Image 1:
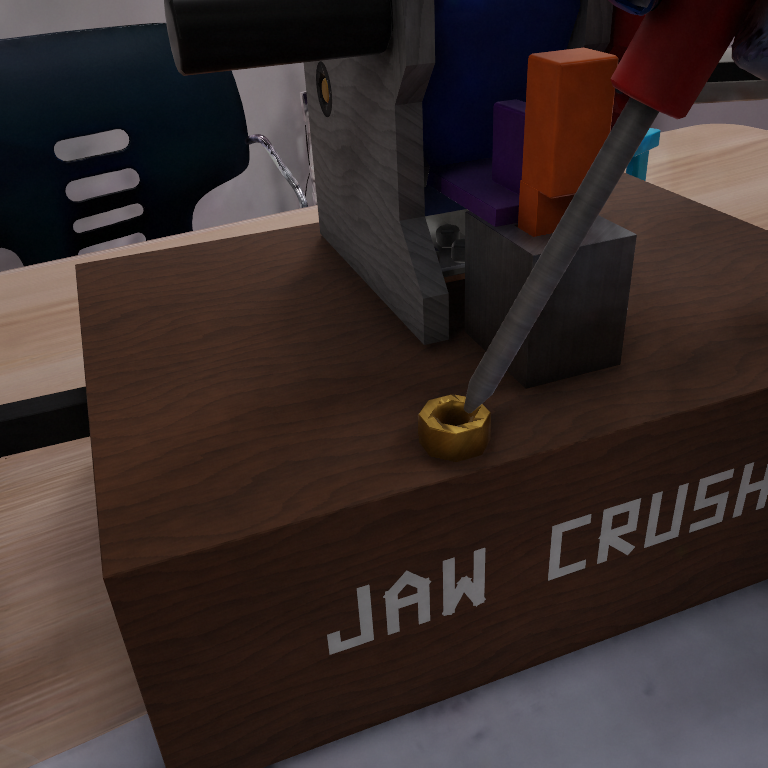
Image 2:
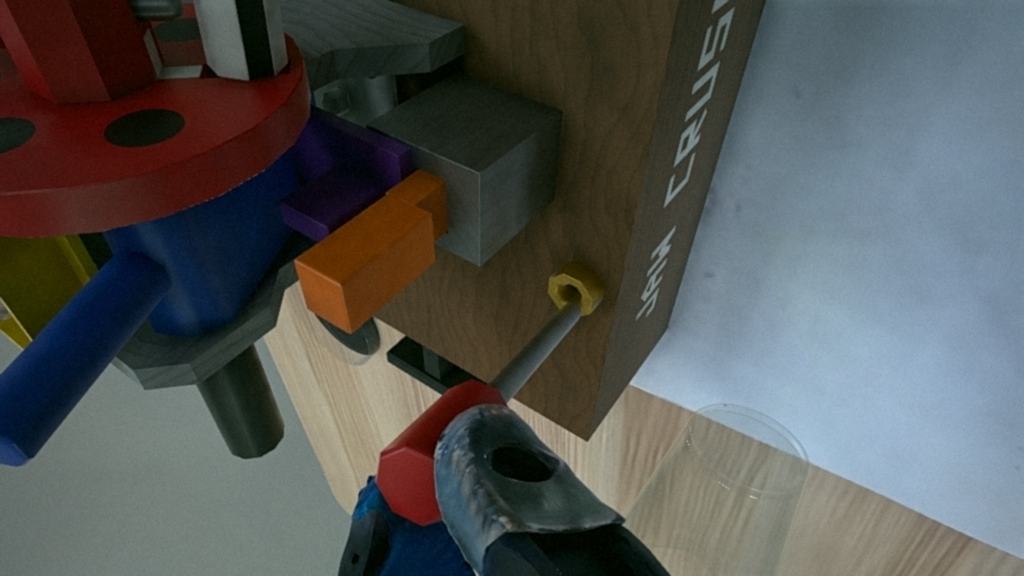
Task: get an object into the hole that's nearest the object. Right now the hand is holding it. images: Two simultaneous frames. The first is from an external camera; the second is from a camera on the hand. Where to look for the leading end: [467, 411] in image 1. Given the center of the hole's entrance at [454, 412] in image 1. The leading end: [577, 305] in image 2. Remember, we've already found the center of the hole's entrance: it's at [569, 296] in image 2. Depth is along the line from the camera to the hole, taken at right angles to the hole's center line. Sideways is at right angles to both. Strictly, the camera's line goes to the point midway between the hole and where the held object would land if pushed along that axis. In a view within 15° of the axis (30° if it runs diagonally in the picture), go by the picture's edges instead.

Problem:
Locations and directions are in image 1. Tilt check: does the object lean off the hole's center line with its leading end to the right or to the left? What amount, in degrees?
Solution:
left, 26 degrees
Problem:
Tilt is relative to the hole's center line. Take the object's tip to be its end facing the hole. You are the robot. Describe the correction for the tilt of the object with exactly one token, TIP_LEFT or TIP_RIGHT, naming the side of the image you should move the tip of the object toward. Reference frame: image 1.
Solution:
TIP_RIGHT
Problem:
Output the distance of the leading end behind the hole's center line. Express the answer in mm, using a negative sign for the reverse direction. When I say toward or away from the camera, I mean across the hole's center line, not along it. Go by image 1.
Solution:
-3.7
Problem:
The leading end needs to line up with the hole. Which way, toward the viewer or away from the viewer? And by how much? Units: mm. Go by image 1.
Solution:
away, 3.7 mm
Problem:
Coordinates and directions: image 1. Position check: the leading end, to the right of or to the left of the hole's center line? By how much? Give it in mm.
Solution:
right, 3.0 mm
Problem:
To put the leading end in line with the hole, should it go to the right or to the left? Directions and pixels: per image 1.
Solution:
left
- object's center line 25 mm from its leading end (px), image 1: [518, 321]
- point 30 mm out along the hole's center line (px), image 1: [453, 297]
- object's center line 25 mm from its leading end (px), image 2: [552, 332]
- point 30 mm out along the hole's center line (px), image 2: [516, 354]
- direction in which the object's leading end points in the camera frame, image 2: [0.37, -0.28, 0.89]
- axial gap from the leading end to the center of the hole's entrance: 2.9 mm
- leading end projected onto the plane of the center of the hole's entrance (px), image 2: [582, 299]
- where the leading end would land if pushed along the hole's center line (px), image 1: [467, 421]
